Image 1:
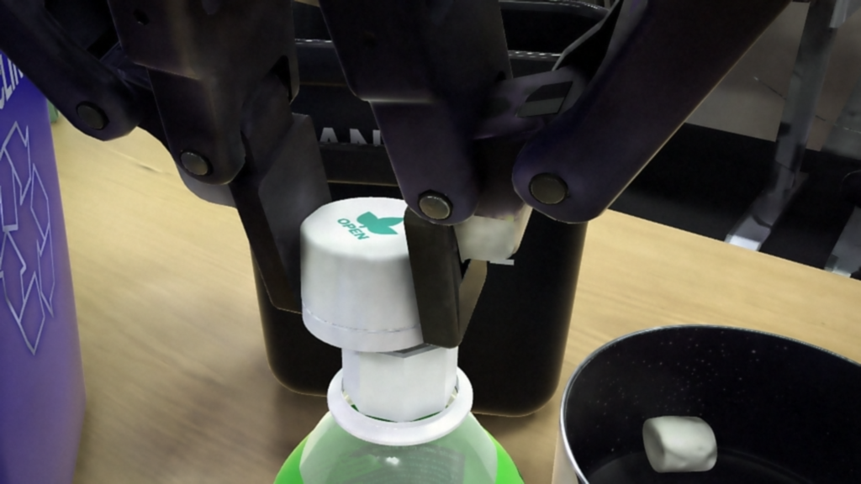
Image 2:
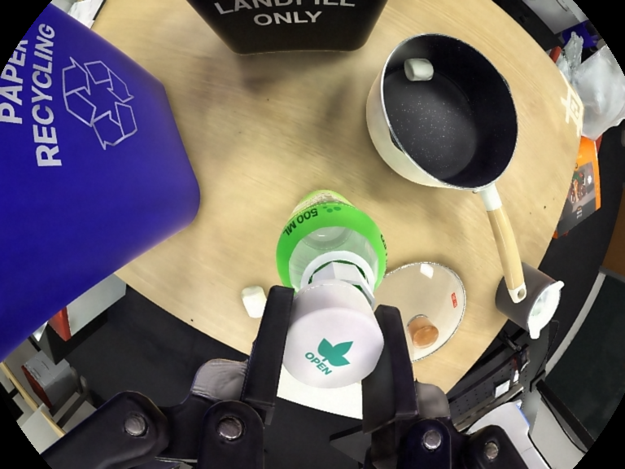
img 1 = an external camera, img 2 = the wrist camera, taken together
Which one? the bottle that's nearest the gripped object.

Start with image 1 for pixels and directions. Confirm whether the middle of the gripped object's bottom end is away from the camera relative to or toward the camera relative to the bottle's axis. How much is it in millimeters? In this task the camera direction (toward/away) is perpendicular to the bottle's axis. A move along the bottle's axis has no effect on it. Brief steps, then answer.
Image 1: leading end at [374, 314], bottle at [400, 322]
Image 2: leading end at [328, 318], bottle at [342, 308]
Let g be the gap along the axis, d the offset away from image 1's camera, and s the offset to the right in image 1
s ≈ -5.4 mm
In image 1 it looks 1.7 mm out along the axis: 0.83 g + 0.56 d + 0.01 s = 1.7
In image 2 it looks 2.4 mm out along the axis: 0.52 g - 0.85 d + 0.02 s = 2.4
Solving: g = 2.9 mm, d = -1.2 mm
Final answer: Toward, 1.2 mm

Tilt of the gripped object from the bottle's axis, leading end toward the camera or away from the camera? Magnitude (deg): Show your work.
If it were straight, the gripped object would be seen about 57° from end-on
It's seen about 60° from end-on
Its tail end leans 60 - 57 = 3° away from the camera, so its leading end points toward the camera
Final answer: Toward, 3°

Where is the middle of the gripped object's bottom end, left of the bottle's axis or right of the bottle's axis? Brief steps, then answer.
Leading end at [374, 314], bottle at [400, 322]
Gap along the axis ≈ 2.9 mm
Pushed straight on, it lands at [374, 326]
Its miss has a component of 25.8 px left
Scale that way ≈ 4.76 px/mm
Offset = 25.8 / 4.76 = 5.4 mm
Final answer: Left

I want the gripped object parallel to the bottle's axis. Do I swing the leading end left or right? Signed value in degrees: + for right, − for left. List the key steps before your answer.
Leading end at [374, 314]
20 mm back along its center line: [376, 226]
If it were straight, that would be at [373, 228]
The difference has a component of 2.8 px right
At about 5.1 px/mm, that's 2.8 / 5.1 = 0.5 mm
Its tail end leans asin(0.5 / 20) = 1° that way, so its leading end points left
Final answer: 1
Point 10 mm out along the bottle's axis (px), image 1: [400, 282]
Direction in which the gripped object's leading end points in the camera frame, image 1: [-0.04, 0.91, 0.42]
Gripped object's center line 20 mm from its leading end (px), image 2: [332, 352]
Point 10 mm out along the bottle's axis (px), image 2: [345, 324]
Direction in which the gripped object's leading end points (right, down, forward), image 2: [0.00, -0.17, 0.99]
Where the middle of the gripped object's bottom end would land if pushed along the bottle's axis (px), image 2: [327, 314]
